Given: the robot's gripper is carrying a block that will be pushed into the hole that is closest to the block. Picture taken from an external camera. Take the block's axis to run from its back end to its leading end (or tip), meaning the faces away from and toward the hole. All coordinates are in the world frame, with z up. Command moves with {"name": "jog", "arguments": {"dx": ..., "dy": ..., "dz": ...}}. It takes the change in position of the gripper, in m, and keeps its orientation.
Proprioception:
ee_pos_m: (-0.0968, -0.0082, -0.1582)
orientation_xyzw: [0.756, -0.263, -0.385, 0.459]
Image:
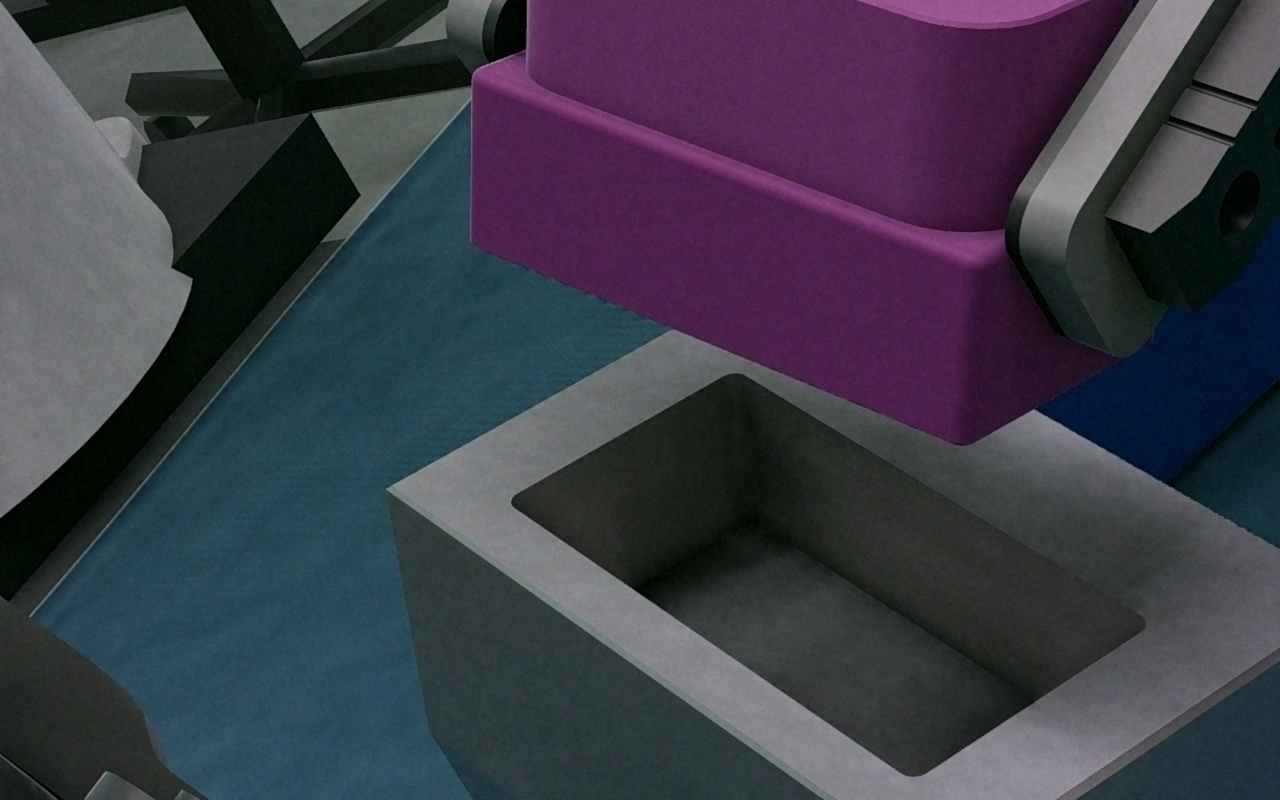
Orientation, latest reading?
[0.756, -0.263, -0.385, 0.459]
